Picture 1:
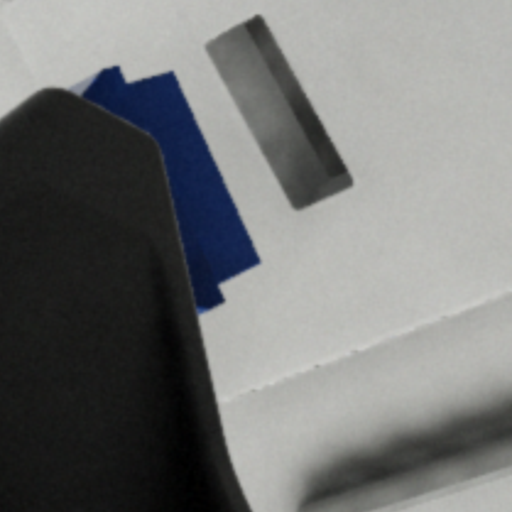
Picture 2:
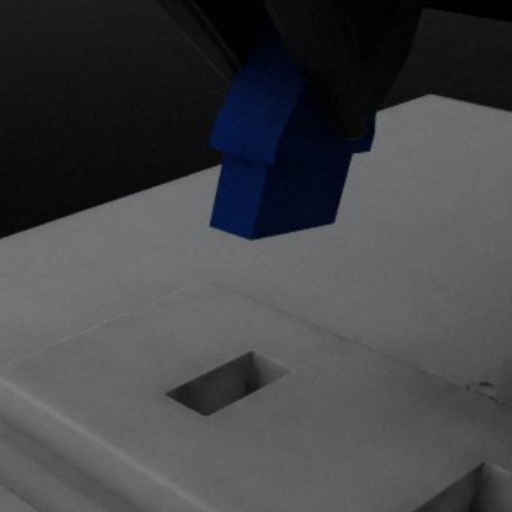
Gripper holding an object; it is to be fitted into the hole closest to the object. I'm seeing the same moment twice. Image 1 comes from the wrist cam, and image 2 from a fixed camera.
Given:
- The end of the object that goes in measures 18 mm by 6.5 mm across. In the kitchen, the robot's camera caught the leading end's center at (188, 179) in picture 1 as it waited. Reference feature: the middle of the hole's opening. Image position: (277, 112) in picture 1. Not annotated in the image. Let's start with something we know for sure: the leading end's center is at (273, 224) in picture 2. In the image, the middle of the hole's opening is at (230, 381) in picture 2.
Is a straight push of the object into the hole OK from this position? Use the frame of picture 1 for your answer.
Not yet. Tilt the object's back end 6° right and 6° down in the image, pivoting on its leading end. Shift the object 1.7 mm left and 1.5 mm down in the image. Then guide it straight in.
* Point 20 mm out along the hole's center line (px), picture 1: (193, 174)
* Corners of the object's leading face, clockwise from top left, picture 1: (119, 99), (173, 70), (261, 263), (204, 288)
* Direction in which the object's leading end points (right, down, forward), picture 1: [0.57, -0.05, 0.82]
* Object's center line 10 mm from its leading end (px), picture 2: (291, 146)
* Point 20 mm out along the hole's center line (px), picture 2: (251, 253)
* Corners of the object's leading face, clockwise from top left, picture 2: (208, 226), (292, 210), (334, 223), (251, 240)
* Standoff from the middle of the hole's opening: 24.6 mm
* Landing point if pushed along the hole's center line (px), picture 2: (244, 387)
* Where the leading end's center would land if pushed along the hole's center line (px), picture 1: (293, 101)
